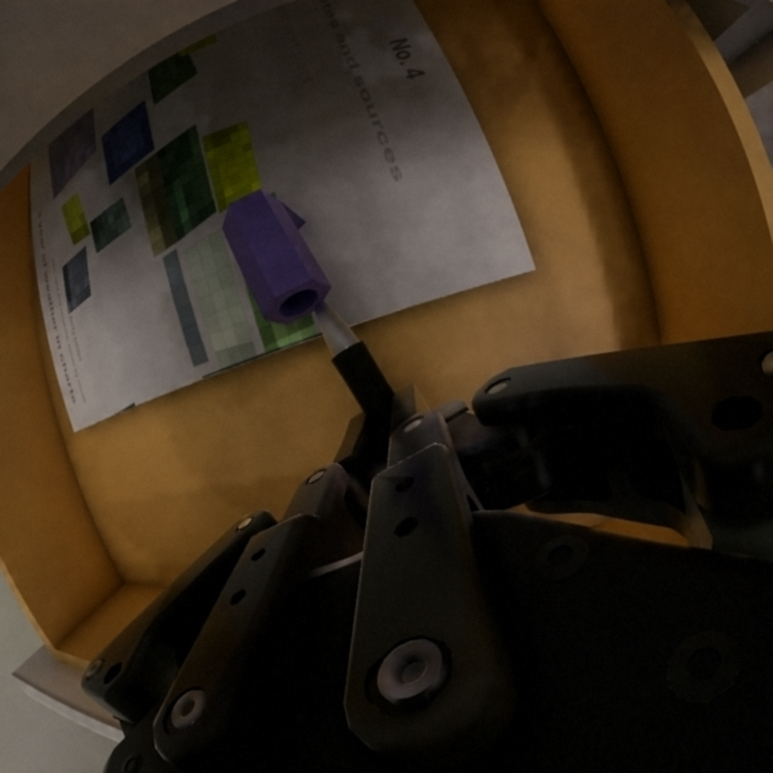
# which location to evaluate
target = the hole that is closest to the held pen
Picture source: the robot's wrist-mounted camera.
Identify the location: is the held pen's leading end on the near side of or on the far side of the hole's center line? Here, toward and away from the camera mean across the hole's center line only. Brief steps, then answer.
Leading end at [319, 304], hole at [298, 303]
Gap along the axis ≈ 1.3 mm
Pushed straight in, it lands at [317, 300]
Its miss has a component of 6.7 px to the far side
Scale that way ≈ 1.5 px/mm
Offset = 6.7 / 1.5 = 4.5 mm
Answer: far side
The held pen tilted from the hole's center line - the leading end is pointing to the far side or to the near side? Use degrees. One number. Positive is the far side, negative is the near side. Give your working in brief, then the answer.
If it were straight, the held pen would be seen about 64° from end-on
It's seen about 77° from end-on
Its tail end leans 77 - 64 = 13° to the far side, so its leading end points to the near side
Answer: -13
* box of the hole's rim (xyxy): [278, 289, 317, 316]
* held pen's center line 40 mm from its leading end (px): [386, 414]
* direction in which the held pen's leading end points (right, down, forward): [-0.52, -0.85, -0.05]
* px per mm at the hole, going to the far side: 1.5
